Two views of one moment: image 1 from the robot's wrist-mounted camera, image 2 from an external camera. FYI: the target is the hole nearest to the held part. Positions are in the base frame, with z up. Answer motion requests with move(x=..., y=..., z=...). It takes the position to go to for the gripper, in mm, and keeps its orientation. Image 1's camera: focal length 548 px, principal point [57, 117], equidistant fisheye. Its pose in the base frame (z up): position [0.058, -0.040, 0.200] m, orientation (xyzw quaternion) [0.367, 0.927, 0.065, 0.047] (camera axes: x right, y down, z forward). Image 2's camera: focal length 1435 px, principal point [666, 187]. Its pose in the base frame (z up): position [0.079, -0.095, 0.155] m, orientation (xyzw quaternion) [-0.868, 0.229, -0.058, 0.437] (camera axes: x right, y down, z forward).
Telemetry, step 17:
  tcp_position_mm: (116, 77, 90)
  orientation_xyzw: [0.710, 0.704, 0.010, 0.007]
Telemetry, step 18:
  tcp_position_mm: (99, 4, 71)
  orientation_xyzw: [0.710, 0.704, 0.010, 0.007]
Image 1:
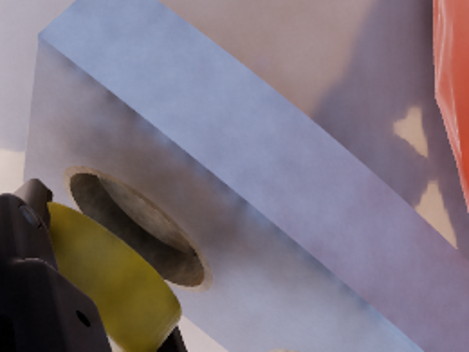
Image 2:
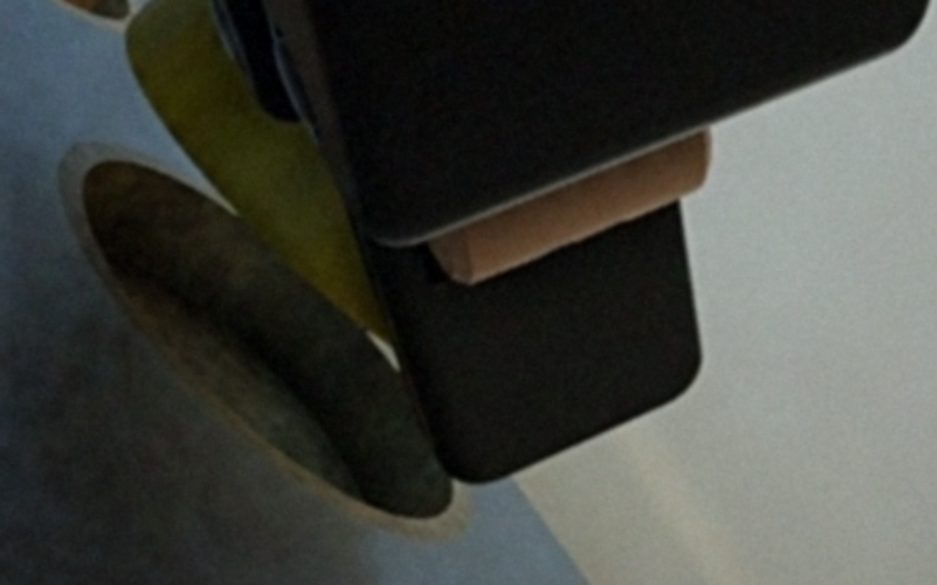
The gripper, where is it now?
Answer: (99, 4, 71)
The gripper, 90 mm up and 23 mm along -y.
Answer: move(x=99, y=-19, z=161)
